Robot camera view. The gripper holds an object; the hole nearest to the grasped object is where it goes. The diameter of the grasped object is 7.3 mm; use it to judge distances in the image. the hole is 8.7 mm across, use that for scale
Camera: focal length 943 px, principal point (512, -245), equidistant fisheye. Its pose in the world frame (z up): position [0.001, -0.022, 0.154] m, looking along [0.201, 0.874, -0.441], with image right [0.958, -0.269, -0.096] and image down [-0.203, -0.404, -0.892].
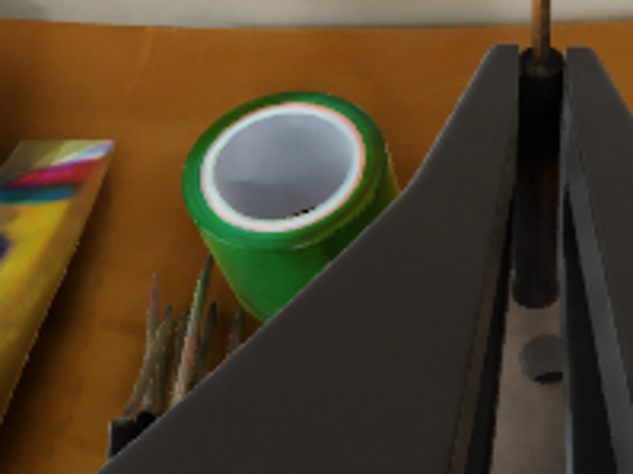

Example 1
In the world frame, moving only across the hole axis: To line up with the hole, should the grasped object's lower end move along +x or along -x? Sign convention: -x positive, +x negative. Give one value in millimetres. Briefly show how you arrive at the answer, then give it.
Move right ≈ 0.2 mm, along [0.99, -0.16, 0.00]
Move farther from the camera ≈ -5.7 mm, along [0.16, 0.99, 0.00]
x: 0.2 × 0.99 + -5.7 × 0.16 = -0.7 mm
Answer: +0.7
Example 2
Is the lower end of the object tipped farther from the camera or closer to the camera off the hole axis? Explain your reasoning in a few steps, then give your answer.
If it were straight, the object would be seen about 31° from end-on
It's seen about 35° from end-on
Its top leans 35 - 31 = 4° farther from the camera, so its lower end points closer to the camera
Answer: closer
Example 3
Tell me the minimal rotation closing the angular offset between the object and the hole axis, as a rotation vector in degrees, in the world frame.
[3, -6, 0]
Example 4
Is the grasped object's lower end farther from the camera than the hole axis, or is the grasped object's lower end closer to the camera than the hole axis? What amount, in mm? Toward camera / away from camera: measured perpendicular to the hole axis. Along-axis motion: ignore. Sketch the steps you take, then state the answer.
Lower end at (535, 292), hole at (547, 358)
Gap along the axis ≈ 11.5 mm
Pushed straight in, it lands at (541, 328)
Its miss has a component of 31.1 px farther from the camera
Scale that way ≈ 5.47 px/mm
Offset = 31.1 / 5.47 = 5.7 mm
Answer: 5.7 mm farther
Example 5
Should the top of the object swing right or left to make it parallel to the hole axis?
left
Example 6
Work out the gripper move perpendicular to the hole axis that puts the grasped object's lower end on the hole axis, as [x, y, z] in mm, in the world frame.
[-0.7, -5.7, 0.0]
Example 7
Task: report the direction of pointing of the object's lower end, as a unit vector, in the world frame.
[-0.11, -0.05, -0.99]
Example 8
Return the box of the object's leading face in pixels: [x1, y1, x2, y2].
[510, 273, 560, 311]
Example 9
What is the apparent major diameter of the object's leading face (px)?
51
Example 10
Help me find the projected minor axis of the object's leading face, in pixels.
39
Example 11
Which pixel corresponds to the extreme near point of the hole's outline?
(551, 383)
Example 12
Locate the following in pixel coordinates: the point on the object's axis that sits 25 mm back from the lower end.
(537, 181)
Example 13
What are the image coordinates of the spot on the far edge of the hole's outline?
(543, 334)
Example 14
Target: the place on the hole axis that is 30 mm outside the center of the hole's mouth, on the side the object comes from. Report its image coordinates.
(531, 256)
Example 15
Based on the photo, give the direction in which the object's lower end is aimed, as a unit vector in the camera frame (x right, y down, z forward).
[0.00, 0.93, 0.37]
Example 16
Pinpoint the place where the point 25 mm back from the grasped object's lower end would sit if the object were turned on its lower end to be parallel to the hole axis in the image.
(519, 193)
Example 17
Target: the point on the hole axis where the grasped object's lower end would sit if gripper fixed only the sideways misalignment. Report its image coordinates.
(542, 324)
